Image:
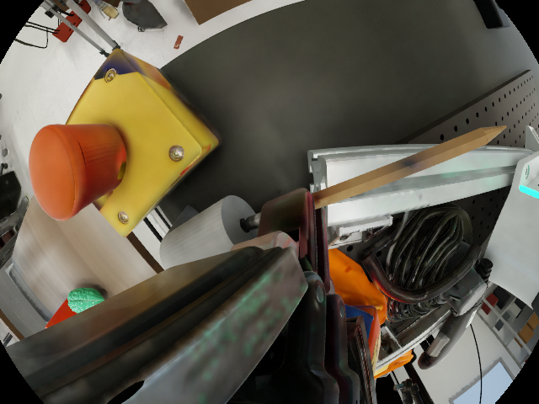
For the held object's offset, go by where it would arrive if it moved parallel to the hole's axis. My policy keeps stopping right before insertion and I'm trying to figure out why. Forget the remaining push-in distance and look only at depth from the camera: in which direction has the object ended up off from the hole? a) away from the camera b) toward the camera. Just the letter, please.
a
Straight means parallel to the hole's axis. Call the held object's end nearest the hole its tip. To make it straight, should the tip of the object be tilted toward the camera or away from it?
The tip should be tilted 7° toward the camera.
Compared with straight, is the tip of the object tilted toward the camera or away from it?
The tip is tilted 7° away from the camera.
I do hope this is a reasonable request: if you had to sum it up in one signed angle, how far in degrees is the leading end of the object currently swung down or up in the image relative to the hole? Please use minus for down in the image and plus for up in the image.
+6°
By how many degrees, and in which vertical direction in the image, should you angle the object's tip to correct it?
6° down
